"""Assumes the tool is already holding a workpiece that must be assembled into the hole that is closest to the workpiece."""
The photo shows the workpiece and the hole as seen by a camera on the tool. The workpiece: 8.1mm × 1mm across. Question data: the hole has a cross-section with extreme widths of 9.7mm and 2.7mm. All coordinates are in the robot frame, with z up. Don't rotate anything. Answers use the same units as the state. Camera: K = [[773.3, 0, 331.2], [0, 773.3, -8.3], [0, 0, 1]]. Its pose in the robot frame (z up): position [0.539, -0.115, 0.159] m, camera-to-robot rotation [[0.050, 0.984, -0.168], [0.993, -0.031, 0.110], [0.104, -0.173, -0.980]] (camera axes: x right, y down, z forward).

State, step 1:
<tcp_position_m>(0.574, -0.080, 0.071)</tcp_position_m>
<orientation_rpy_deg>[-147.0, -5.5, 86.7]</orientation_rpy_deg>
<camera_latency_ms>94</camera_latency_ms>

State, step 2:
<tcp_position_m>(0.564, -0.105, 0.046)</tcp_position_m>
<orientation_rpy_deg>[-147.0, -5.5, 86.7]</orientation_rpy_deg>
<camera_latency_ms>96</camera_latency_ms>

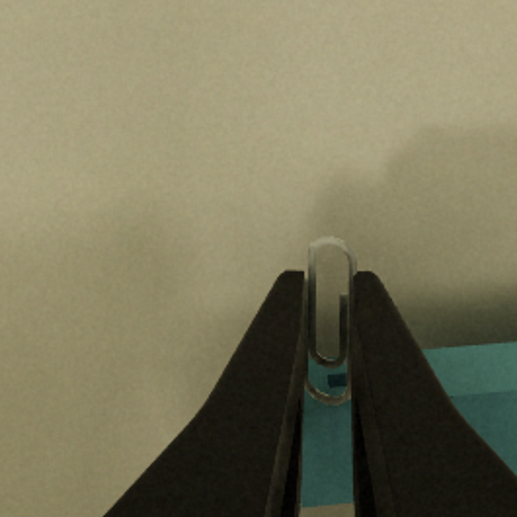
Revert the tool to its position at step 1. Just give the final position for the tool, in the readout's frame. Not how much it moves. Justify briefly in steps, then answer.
Now at (0.564, -0.105, 0.046)
Move by (0.010, 0.025, 0.025)
x: 0.564 + 0.010 = 0.574
y: -0.105 + 0.025 = -0.080
z: 0.046 + 0.025 = 0.071
Answer: (0.574, -0.080, 0.071)
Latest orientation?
[-147.0, -5.5, 86.7]
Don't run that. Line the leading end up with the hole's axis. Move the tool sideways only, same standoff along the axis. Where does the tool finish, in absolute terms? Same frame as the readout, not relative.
(0.562, -0.100, 0.041)
